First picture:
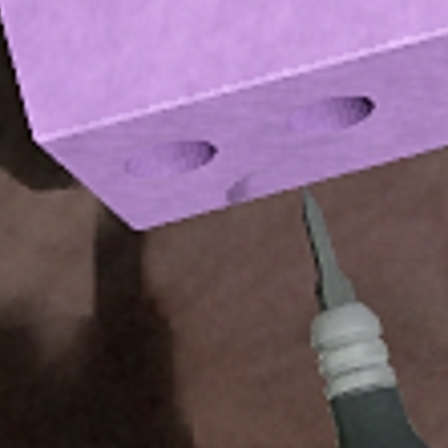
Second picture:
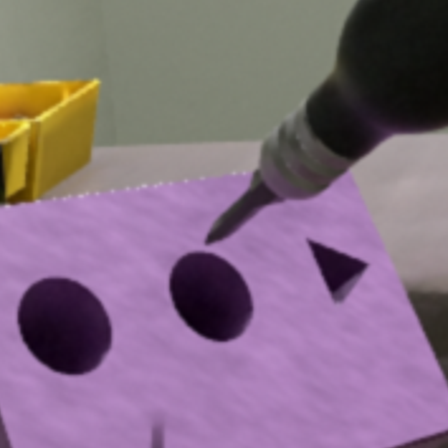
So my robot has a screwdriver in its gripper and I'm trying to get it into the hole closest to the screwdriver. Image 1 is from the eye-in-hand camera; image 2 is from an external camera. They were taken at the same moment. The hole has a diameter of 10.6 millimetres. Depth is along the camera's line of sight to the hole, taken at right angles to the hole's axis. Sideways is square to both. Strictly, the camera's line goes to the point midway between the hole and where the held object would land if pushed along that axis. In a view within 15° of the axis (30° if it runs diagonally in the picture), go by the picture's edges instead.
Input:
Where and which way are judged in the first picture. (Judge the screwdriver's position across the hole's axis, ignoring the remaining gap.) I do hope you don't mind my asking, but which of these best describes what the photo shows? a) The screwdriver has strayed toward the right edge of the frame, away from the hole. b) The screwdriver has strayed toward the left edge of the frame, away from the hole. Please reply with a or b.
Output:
b
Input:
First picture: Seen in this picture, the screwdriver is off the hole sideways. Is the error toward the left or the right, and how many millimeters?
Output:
Toward the left, 5 mm
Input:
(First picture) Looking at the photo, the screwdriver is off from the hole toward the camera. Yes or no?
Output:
Yes
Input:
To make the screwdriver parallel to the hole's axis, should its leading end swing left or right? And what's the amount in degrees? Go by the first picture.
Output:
0°
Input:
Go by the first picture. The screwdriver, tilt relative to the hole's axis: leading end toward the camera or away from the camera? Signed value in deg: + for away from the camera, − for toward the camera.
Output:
0
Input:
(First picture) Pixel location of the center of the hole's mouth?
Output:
x=330, y=116
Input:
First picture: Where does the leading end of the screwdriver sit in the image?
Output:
x=304, y=188
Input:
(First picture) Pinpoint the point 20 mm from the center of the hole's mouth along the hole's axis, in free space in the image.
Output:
x=377, y=276
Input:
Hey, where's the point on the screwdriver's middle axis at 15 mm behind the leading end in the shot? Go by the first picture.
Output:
x=340, y=312
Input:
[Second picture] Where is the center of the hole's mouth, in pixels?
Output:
x=211, y=295
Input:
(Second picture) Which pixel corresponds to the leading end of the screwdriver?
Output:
x=206, y=242
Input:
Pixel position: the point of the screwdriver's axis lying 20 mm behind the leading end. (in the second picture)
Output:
x=312, y=148
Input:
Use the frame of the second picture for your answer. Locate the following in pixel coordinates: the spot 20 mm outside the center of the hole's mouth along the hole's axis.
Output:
x=313, y=209
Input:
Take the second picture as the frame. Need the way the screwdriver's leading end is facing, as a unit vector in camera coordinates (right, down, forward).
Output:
[-0.55, 0.57, 0.61]
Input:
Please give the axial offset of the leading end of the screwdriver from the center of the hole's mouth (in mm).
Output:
9
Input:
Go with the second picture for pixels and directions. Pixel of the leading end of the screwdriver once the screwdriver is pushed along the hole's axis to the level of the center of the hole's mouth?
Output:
x=165, y=279
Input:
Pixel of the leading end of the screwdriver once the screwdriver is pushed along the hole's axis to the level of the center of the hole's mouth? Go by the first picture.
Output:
x=284, y=118
